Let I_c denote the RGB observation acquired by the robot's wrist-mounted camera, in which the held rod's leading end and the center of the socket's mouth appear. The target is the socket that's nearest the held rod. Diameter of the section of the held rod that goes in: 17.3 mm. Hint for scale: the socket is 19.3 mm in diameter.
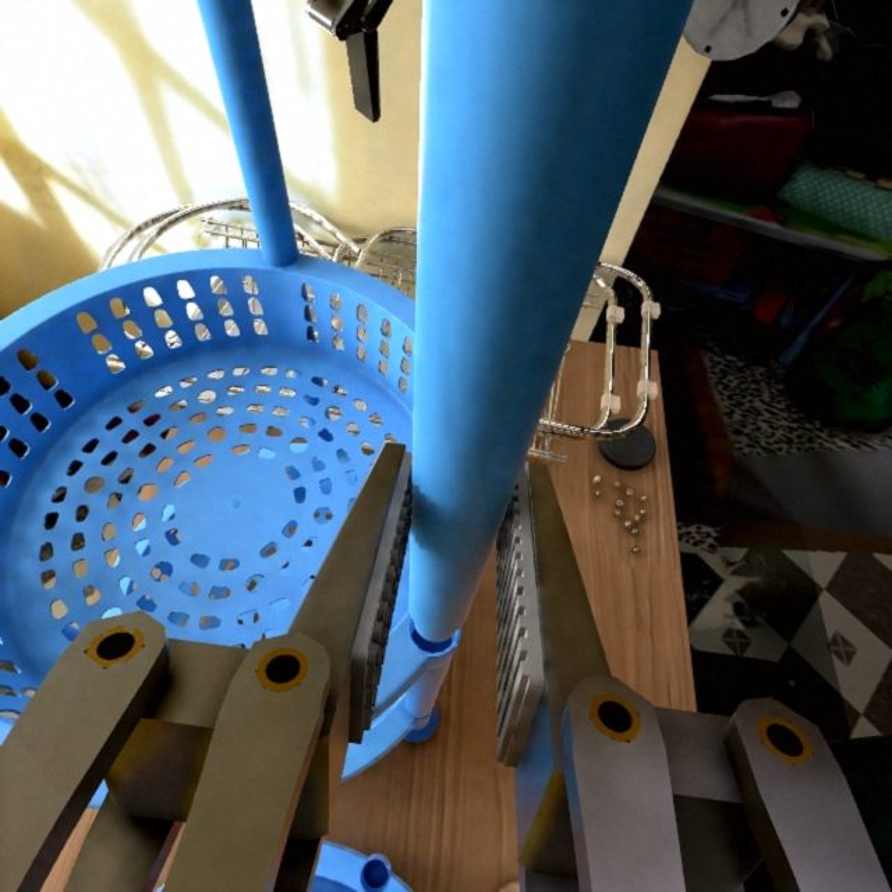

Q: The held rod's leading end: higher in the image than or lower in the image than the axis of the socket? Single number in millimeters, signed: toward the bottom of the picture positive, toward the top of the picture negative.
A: 2

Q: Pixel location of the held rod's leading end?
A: (436, 619)

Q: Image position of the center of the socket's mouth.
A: (433, 628)

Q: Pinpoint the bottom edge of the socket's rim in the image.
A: (433, 653)

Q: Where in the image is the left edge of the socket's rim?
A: (410, 628)

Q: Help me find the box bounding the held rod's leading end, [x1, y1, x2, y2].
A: [413, 596, 459, 642]

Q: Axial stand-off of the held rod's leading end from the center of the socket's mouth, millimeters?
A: Can't tell exactly from nearly end-on: about 6 to 32 mm. A side view would help.

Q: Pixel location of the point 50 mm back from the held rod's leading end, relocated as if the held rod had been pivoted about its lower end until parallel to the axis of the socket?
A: (445, 575)

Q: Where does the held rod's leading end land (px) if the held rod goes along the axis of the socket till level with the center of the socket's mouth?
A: (433, 633)
